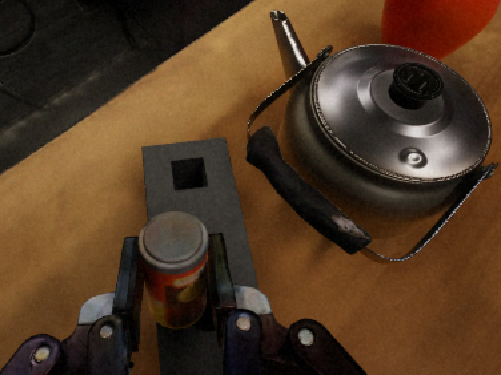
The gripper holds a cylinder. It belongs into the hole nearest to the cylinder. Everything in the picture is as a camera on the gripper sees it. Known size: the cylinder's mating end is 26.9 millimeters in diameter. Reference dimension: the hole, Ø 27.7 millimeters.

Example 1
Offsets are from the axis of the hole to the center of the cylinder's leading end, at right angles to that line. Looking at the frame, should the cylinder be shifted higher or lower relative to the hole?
Higher
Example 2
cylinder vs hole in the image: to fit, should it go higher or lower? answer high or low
high
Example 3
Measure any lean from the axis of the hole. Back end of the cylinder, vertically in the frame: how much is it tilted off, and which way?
18°, up
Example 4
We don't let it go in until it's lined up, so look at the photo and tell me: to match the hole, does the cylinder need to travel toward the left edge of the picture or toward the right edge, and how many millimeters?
Toward the right edge, 15 mm
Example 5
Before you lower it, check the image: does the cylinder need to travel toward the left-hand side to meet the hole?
No
